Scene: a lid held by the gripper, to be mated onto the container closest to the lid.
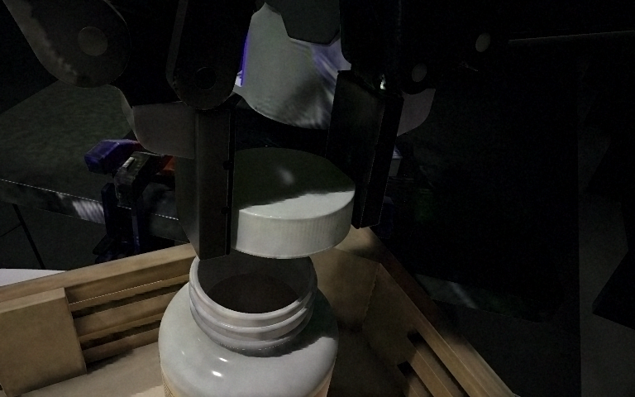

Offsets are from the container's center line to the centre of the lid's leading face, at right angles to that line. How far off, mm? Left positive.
-5 mm
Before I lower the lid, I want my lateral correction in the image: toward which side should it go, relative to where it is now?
The left.
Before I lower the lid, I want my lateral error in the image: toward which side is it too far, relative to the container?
The right.
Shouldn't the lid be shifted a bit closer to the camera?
Yes
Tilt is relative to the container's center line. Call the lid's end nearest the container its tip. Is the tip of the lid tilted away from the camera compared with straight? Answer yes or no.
no
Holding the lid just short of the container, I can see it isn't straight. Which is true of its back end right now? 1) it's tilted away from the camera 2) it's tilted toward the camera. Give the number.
1
